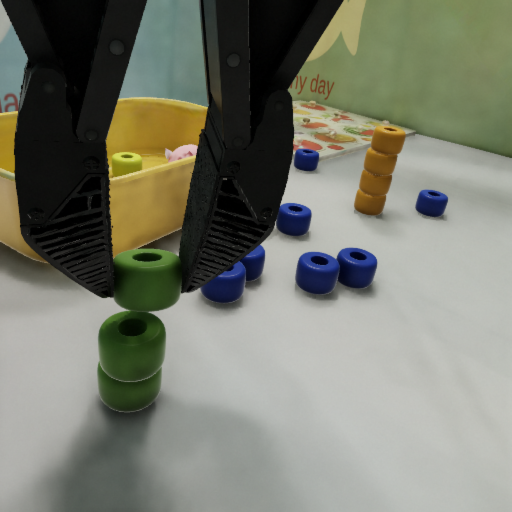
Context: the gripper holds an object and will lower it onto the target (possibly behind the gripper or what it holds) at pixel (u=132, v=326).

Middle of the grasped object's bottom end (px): [147, 300]
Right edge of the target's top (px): [164, 325]
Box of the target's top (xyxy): [100, 308, 163, 346]
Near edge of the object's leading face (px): [147, 313]
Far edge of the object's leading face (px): [146, 288]
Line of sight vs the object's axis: 67 deg
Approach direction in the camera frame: [-0.12, 0.87, 0.48]
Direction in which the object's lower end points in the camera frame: [-0.07, 0.95, 0.30]
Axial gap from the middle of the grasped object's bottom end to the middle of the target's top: 10.6 mm
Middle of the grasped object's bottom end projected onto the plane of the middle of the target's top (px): [147, 320]
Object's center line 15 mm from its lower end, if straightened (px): [147, 269]
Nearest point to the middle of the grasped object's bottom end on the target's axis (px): [132, 306]

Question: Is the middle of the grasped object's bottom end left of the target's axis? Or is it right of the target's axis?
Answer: Right

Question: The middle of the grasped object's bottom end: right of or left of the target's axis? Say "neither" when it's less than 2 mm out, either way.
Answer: Right

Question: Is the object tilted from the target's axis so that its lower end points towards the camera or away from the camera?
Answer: Towards

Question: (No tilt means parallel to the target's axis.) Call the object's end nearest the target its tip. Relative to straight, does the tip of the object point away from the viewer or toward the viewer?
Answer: toward

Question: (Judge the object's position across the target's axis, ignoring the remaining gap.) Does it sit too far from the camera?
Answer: Yes.

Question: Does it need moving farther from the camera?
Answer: No.
